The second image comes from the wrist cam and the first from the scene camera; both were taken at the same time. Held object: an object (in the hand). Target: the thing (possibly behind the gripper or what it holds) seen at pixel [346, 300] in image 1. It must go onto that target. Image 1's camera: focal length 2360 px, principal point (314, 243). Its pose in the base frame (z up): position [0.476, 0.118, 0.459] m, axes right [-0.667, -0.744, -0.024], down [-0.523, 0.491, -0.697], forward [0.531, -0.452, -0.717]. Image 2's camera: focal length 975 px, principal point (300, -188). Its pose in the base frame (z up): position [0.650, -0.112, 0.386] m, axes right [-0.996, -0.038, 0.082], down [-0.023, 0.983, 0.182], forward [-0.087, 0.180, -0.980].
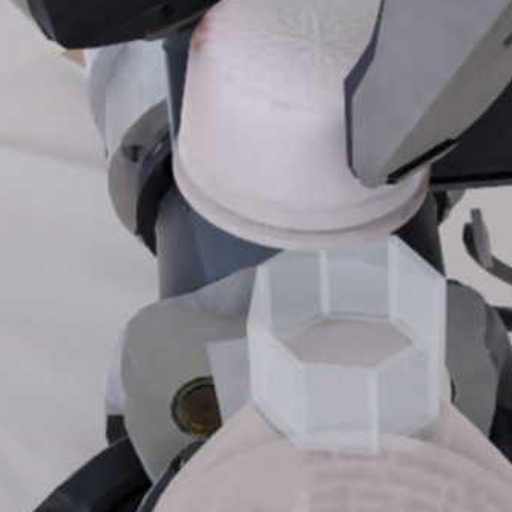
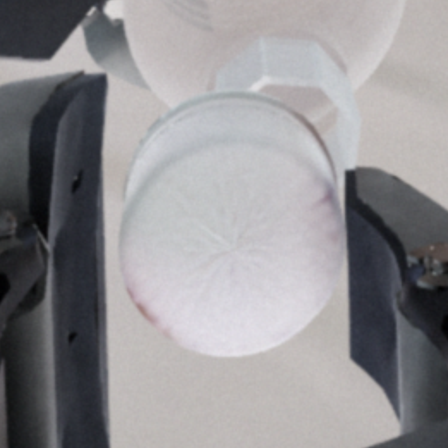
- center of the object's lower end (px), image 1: (301, 167)
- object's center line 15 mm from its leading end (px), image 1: (310, 74)
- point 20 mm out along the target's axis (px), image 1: (343, 193)
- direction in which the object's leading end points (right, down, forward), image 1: [-0.08, 0.76, 0.64]
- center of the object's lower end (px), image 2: (231, 193)
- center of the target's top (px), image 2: (286, 146)
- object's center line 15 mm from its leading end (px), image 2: (232, 239)
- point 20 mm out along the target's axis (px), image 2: (294, 213)
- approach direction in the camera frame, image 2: [-0.08, -0.18, 0.98]
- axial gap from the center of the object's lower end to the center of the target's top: 16.7 mm
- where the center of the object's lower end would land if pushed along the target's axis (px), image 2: (230, 139)
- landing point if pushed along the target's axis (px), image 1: (304, 256)
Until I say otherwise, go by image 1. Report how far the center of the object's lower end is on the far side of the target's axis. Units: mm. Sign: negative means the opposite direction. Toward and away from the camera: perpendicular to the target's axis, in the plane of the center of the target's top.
+8.4
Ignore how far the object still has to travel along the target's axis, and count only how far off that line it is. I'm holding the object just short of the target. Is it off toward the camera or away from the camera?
It's off away from the camera.
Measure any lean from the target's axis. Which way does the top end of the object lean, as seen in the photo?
Right
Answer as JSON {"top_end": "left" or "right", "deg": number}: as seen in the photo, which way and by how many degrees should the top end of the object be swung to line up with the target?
{"top_end": "left", "deg": 6}
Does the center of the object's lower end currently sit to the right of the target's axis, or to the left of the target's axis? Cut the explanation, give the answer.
left
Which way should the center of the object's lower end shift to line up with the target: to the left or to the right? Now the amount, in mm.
right, 5.4 mm
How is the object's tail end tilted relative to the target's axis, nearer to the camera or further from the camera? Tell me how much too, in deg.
further, 6 degrees
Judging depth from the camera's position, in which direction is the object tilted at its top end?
Away from the camera's position
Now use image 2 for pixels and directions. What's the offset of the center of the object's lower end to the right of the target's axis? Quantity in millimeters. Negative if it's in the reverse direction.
-9.7
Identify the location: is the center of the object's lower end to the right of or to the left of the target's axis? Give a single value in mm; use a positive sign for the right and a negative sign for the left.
-9.7
